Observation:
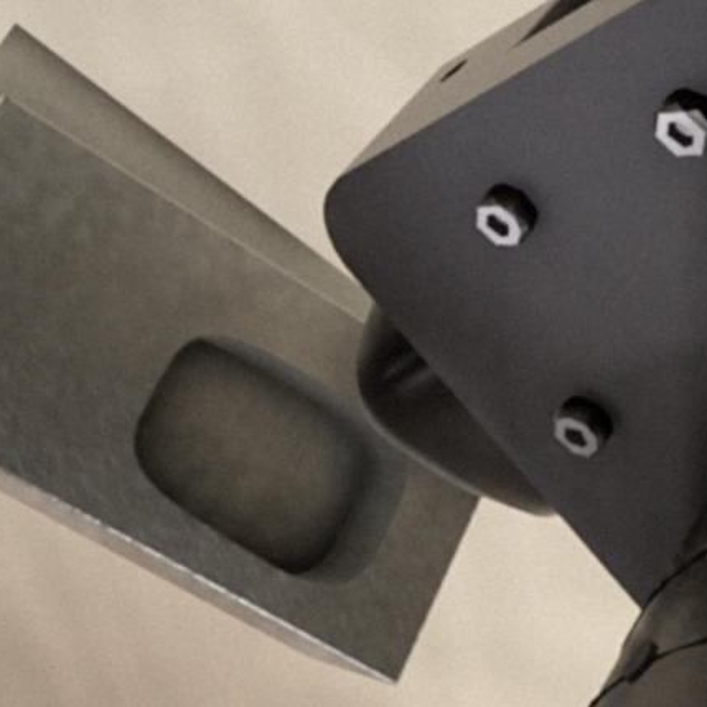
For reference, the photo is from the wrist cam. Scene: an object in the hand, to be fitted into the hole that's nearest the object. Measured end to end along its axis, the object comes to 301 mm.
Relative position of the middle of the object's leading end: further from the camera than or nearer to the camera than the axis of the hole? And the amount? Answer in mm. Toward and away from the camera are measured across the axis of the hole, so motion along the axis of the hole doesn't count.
Further, 17.1 mm
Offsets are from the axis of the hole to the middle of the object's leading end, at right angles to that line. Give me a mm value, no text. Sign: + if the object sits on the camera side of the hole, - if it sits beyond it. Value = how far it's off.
-17.1
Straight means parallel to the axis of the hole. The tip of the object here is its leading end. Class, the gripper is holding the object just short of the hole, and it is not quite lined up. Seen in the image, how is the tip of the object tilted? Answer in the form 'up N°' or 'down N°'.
down 21°
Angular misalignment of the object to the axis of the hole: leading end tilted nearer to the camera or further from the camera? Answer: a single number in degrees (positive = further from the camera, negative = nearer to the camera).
-9
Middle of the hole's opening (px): [275, 458]
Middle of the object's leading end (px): [433, 421]
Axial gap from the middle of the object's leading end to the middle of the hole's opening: 13.7 mm
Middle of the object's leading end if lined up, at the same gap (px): [316, 463]
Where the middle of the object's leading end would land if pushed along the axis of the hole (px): [389, 418]
